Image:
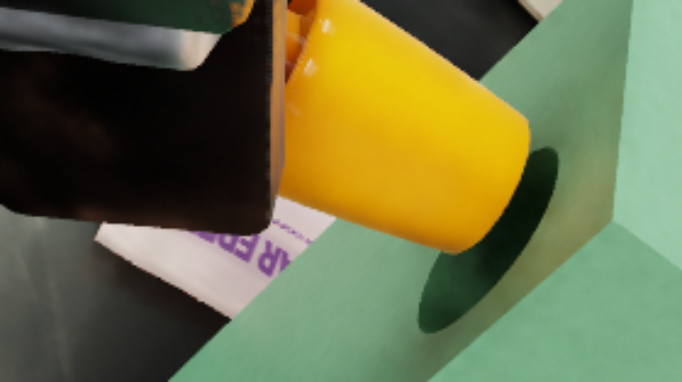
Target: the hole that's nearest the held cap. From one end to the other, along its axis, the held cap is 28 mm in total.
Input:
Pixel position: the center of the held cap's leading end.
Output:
[487, 185]
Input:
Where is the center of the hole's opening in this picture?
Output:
[487, 237]
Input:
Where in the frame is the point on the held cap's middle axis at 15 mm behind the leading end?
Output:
[350, 114]
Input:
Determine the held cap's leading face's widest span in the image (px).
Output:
159 px
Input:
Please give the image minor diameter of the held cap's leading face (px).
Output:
56 px
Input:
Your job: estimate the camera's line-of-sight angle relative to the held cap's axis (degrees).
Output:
69°
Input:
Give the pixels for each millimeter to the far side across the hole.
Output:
3.2
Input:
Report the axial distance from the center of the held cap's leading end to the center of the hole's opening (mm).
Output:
3 mm
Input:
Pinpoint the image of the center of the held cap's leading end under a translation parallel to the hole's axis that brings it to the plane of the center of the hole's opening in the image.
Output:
[515, 204]
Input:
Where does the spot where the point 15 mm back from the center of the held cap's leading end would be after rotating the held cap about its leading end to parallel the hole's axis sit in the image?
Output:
[360, 93]
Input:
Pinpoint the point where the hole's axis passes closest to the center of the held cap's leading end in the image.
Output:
[459, 218]
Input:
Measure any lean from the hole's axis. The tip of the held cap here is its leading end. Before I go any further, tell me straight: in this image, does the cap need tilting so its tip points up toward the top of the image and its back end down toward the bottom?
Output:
No
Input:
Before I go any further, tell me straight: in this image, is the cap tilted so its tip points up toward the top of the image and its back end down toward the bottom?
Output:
Yes
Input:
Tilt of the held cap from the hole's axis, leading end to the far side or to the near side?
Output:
far side
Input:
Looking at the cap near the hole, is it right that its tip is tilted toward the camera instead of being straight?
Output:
No
